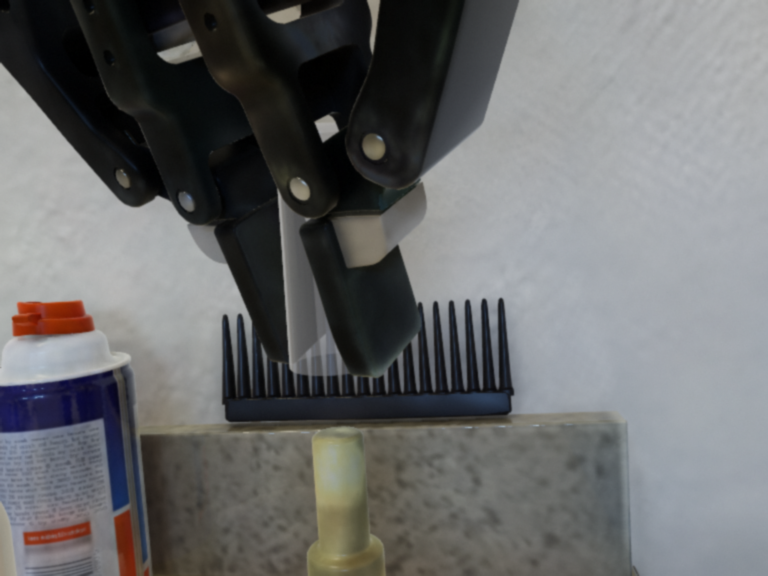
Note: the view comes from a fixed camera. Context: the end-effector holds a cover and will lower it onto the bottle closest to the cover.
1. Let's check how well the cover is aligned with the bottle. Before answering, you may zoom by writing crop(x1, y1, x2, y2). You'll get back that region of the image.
crop(250, 310, 420, 480)
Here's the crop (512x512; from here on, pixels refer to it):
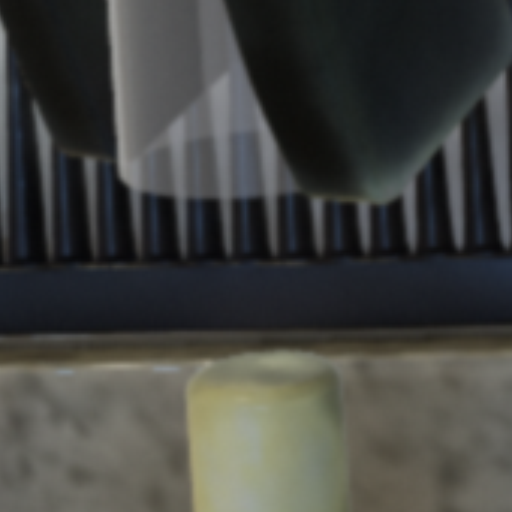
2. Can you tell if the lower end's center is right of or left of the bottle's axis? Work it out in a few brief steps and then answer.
Lower end at (257, 162), bottle at (263, 370)
Gap along the axis ≈ 15.9 mm
Pushed straight on, it lands at (271, 360)
Its miss has a component of 8.4 px right
Scale that way ≈ 12.85 px/mm
Offset = 8.4 / 12.85 = 0.7 mm
Final answer: right
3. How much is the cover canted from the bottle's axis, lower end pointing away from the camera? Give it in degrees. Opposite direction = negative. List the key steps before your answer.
If it were straight, the cover would be seen about 79° from end-on
It's seen about 76° from end-on
Its upper end leans 79 - 76 = 3° closer to the camera, so its lower end points farther from the camera
Final answer: 3
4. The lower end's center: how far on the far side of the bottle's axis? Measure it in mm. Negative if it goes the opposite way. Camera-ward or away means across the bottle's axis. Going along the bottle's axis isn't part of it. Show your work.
Lower end at (257, 162), bottle at (263, 370)
Gap along the axis ≈ 15.9 mm
Pushed straight on, it lands at (271, 360)
Its miss has a component of 9.2 px farther from the camera
Scale that way ≈ 3.91 px/mm
Offset = 9.2 / 3.91 = 2.4 mm
Final answer: 2.4
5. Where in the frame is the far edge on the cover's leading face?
(254, 131)
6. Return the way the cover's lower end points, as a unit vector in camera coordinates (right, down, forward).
[0.07, 0.99, 0.13]
